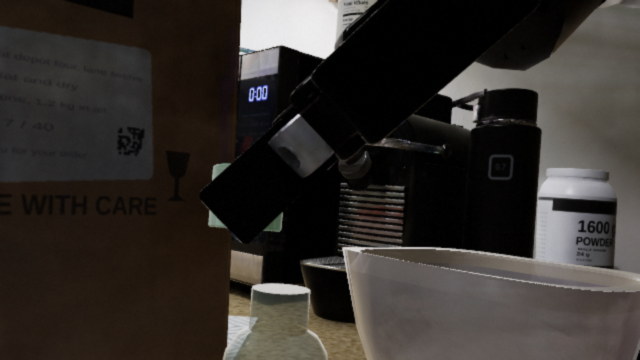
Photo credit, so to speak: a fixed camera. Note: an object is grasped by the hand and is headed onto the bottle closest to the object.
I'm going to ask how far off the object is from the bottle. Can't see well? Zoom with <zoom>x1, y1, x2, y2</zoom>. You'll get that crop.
<zoom>120, 140, 340, 360</zoom>
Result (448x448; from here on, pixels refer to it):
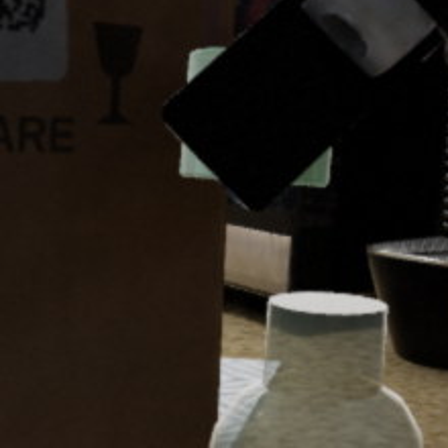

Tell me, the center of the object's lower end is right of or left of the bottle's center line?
Left

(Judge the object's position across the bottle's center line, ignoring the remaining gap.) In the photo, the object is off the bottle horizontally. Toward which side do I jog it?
The right side

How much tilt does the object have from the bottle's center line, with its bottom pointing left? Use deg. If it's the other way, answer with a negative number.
1
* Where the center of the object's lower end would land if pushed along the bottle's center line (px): [246, 291]
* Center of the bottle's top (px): [328, 302]

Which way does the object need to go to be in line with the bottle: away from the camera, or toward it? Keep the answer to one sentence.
It needs to go toward the camera.

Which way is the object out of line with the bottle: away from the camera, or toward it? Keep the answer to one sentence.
It is out of line away from the camera.
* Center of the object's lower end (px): [254, 181]

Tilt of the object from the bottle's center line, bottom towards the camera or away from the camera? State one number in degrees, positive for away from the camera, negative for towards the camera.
-4

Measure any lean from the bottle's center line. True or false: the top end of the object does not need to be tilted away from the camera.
True

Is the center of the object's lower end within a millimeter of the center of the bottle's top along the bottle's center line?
No
